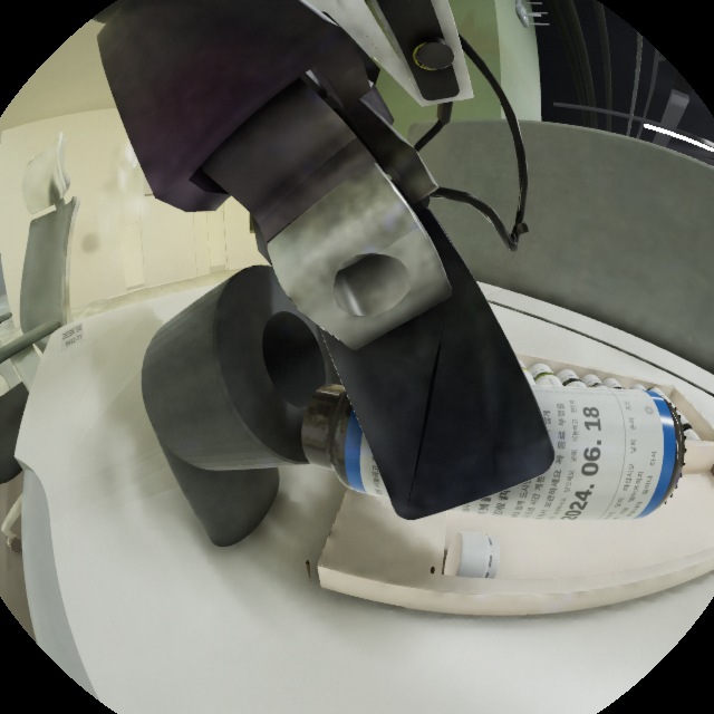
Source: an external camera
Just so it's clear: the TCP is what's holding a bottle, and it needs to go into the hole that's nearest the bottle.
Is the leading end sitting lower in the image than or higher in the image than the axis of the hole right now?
Lower
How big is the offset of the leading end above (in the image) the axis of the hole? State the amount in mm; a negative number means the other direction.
-16.6
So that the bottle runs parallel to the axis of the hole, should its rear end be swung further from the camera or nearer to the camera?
Further
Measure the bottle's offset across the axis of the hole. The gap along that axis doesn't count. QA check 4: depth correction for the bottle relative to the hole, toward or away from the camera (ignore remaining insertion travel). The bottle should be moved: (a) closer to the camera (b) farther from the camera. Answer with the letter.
b
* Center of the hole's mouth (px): (297, 359)
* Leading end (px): (326, 425)
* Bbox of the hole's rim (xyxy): [262, 311, 325, 408]
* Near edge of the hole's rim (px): (264, 362)
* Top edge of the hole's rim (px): (285, 311)
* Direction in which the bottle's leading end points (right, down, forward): [-0.90, -0.05, 0.43]
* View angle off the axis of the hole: 56 degrees
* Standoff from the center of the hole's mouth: 7.3 mm
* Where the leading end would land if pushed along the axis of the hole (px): (299, 430)
